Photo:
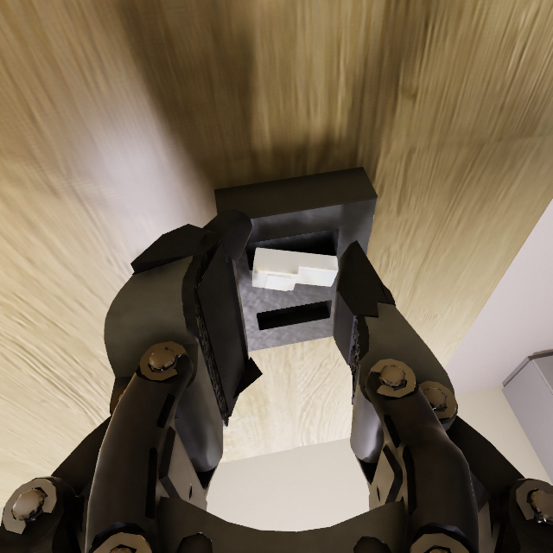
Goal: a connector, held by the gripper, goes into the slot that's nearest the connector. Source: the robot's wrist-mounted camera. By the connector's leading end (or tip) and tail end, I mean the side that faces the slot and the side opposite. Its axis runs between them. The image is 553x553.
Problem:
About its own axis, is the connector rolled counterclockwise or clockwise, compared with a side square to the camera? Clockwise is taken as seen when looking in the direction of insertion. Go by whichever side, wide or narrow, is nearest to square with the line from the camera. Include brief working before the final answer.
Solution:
Across its leading end, its midline runs from [254, 255] to [333, 264]
Square to the camera, that would run from [254, 260] to [334, 259]
So it's rolled about 11° clockwise
=> Clockwise
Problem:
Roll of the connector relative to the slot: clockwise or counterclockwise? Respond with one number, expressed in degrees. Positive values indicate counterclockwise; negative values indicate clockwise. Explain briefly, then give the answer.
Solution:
Across its leading end, its midline runs from [254, 255] to [333, 264]
Matched to the slot, that would run from [254, 260] to [334, 259]
So it's rolled about 11° clockwise
=> -11
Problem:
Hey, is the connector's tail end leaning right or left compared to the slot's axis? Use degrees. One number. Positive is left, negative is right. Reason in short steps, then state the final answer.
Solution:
Leading end at [294, 260]
10 mm back along its center line: [294, 285]
If it were straight, that would be at [301, 284]
The difference has a component of 6.2 px left
At about 3.27 px/mm, that's 6.2 / 3.27 = 1.9 mm
Its tail end leans asin(1.9 / 10) = 11° that way, so its leading end points right
=> 11
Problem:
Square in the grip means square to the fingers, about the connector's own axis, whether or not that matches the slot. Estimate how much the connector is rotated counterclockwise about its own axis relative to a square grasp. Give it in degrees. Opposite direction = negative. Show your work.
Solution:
Across its leading end, its midline runs from [254, 255] to [333, 264]
Square in the fingers, that would run from [254, 261] to [334, 258]
So it's rolled about 12° clockwise
=> -12
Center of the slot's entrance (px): [292, 250]
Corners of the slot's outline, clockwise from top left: [244, 243], [339, 228], [336, 255], [249, 270]
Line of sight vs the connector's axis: 50 degrees
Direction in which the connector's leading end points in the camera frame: [0.01, -0.79, 0.61]
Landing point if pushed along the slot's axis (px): [292, 251]
